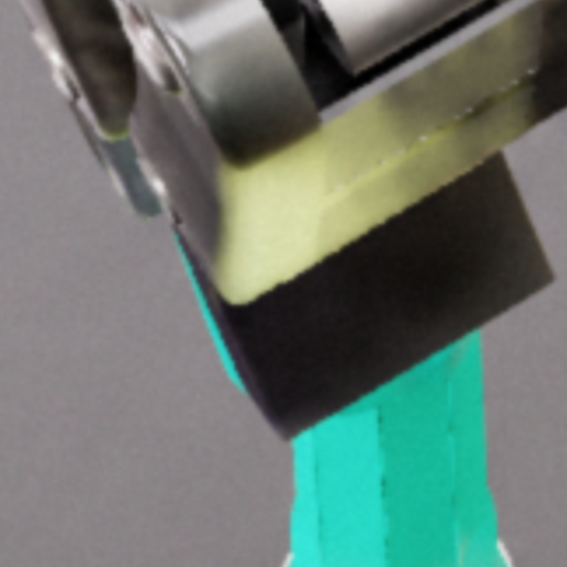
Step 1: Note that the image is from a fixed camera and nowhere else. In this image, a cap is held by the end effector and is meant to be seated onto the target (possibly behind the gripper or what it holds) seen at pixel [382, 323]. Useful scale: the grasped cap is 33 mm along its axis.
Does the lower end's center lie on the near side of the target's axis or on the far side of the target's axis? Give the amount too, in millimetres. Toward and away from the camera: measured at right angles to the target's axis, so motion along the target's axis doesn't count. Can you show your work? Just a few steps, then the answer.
Lower end at (344, 315), target at (382, 323)
Gap along the axis ≈ 4.9 mm
Pushed straight on, it lands at (346, 358)
Its miss has a component of 32.5 px to the near side
Scale that way ≈ 12.06 px/mm
Offset = 32.5 / 12.06 = 2.7 mm
Final answer: 2.7 mm to the near side
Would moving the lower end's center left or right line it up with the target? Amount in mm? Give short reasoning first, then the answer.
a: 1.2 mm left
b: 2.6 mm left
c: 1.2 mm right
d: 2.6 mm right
Lower end at (344, 315), target at (382, 323)
Gap along the axis ≈ 4.9 mm
Pushed straight on, it lands at (346, 358)
Its miss has a component of 38.0 px left
Scale that way ≈ 14.89 px/mm
Offset = 38.0 / 14.89 = 2.6 mm
Final answer: d
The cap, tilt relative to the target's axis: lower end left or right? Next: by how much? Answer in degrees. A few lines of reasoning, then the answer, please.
Lower end at (344, 315)
10 mm back along its center line: (307, 229)
If it were straight, that would be at (338, 226)
The difference has a component of 31.5 px left
At about 15.15 px/mm, that's 31.5 / 15.15 = 2.1 mm
Its tail end leans asin(2.1 / 10) = 12° that way, so its lower end points right
Final answer: 12° right
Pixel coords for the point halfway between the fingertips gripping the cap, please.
(334, 225)
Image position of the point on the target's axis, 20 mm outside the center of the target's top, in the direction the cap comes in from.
(372, 144)
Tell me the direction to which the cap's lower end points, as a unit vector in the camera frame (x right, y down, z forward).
[0.26, 0.61, 0.75]
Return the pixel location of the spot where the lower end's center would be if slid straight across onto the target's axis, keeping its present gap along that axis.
(380, 280)
